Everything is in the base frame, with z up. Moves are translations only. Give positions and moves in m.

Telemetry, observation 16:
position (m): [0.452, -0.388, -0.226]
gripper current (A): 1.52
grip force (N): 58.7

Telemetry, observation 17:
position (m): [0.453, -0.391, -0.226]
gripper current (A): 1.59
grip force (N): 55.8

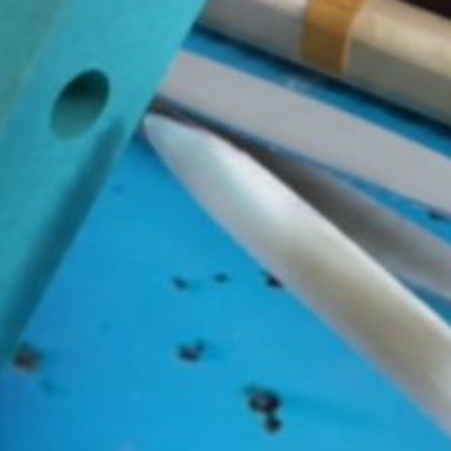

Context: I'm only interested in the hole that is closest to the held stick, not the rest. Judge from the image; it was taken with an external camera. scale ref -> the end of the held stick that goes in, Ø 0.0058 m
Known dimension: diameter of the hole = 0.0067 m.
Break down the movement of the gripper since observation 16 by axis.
[0.001, -0.003, 0.000]
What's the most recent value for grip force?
55.8 N
